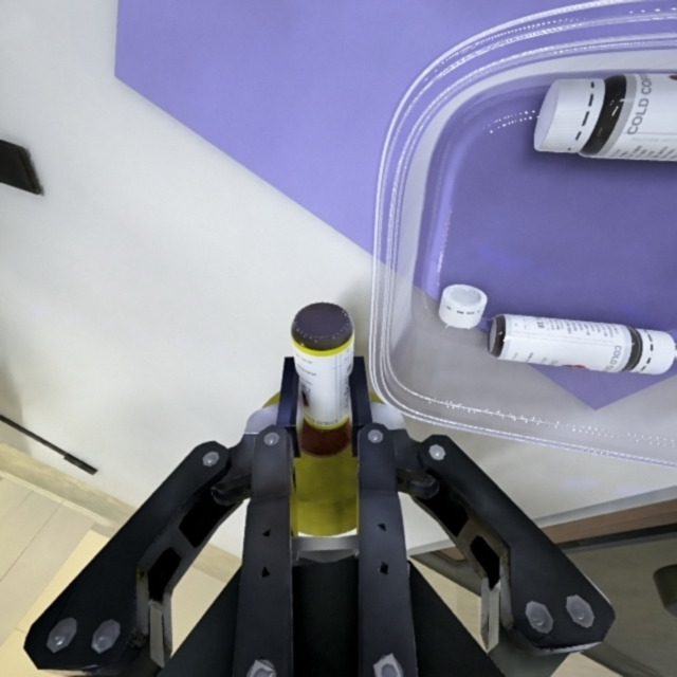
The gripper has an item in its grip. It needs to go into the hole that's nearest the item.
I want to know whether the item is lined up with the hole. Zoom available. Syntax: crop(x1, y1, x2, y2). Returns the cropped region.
crop(180, 220, 460, 500)
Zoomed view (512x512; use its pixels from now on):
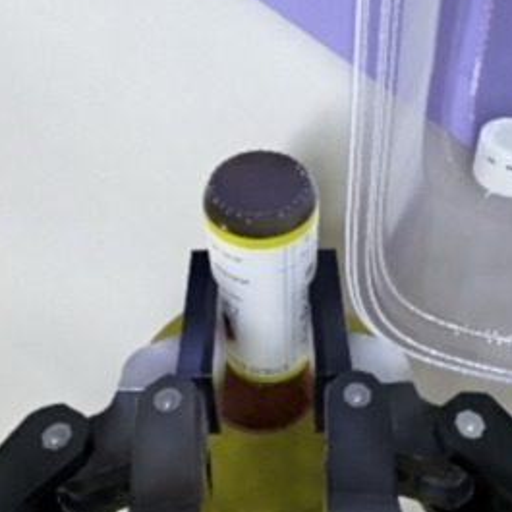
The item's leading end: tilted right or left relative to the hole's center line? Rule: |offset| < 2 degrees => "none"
none
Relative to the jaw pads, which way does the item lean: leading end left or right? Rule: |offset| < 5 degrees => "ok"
ok
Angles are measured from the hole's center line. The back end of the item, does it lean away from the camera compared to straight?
No
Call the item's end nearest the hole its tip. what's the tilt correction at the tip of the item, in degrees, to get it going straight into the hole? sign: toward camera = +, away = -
+6°
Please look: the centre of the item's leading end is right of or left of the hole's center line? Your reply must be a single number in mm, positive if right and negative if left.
2.4
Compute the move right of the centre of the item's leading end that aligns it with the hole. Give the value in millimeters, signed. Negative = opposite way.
-2.4
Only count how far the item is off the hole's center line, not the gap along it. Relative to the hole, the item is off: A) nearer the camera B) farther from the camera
B
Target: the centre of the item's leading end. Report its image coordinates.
(269, 363)
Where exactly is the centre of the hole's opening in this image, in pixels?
(261, 382)
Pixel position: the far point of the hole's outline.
(260, 341)
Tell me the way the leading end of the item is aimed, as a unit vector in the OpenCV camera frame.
[0.00, 0.69, 0.72]
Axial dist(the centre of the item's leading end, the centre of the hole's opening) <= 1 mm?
no
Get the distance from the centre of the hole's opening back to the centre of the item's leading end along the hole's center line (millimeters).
5.8
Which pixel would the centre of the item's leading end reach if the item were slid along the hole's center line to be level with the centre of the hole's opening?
(269, 375)
